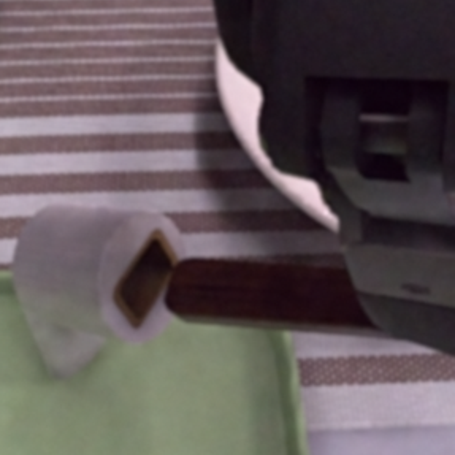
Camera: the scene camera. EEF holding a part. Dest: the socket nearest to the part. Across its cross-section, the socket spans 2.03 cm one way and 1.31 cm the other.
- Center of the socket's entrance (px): (147, 277)
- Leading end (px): (173, 288)
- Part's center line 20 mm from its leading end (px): (241, 294)
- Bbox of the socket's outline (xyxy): [116, 233, 175, 322]
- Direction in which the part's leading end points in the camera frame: [-0.84, -0.05, 0.54]
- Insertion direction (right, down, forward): [-0.79, -0.12, 0.60]
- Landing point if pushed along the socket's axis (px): (151, 284)
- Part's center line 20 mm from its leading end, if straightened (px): (238, 300)
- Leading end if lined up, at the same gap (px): (169, 281)

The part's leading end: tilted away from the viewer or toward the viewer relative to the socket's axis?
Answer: Toward

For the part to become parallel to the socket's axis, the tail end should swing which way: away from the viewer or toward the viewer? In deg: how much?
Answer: Toward, 3.8°

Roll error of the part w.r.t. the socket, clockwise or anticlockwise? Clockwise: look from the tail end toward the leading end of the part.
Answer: Anticlockwise

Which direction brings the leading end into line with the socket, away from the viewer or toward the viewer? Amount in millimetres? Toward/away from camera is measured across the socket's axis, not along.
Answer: Toward, 2.4 mm

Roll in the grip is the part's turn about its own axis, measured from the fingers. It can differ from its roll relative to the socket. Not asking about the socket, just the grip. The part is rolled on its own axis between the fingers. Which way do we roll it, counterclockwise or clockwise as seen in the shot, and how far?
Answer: Clockwise, 18.6°

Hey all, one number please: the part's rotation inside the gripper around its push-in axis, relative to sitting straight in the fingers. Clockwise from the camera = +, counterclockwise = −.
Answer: -18.6°

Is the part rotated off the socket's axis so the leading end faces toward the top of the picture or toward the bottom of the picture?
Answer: Down
